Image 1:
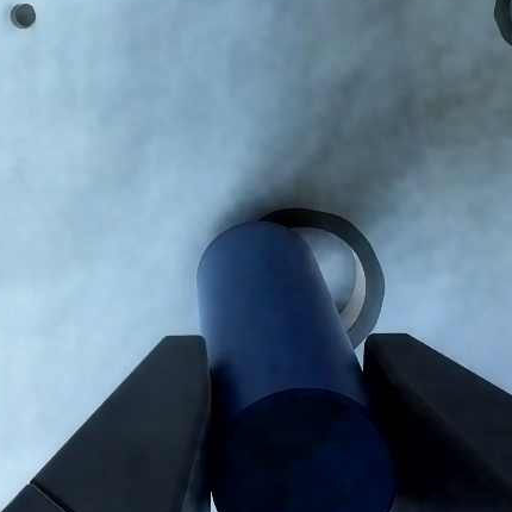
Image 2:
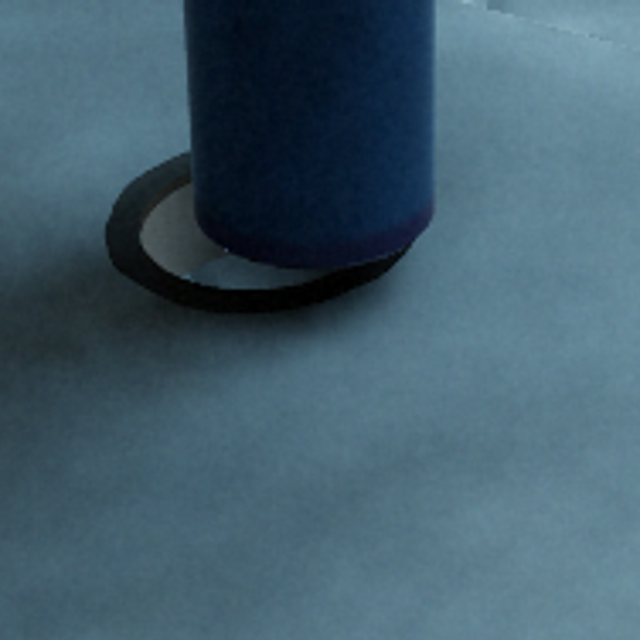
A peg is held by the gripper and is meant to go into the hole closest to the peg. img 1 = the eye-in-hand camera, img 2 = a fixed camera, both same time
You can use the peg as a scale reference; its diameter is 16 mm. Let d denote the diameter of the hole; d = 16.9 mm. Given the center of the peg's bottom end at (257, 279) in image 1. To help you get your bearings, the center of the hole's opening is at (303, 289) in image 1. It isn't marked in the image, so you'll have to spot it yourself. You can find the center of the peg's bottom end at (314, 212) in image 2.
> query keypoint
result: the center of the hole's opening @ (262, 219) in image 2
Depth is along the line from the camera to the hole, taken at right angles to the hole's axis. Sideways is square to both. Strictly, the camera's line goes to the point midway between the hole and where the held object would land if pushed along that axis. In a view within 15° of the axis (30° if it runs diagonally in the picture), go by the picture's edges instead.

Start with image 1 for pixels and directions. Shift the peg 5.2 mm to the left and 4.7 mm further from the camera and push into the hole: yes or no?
No. That move goes the wrong way. Swing the peg's tail end 4 degrees nearer to the camera, pivoting on its leading end. Move the peg 5.2 mm to the right and 4.7 mm further from the camera. Then slide it straight in.
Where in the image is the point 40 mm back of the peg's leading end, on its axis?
(292, 428)
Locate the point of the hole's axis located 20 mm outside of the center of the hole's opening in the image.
(325, 338)
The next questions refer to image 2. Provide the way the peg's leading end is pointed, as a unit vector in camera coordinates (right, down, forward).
[0.01, 0.80, 0.60]
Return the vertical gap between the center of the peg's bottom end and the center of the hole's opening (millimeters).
4.0 mm
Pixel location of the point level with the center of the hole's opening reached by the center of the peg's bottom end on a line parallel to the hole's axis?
(318, 263)
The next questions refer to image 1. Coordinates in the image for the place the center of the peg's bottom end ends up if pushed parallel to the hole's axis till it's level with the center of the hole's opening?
(255, 271)
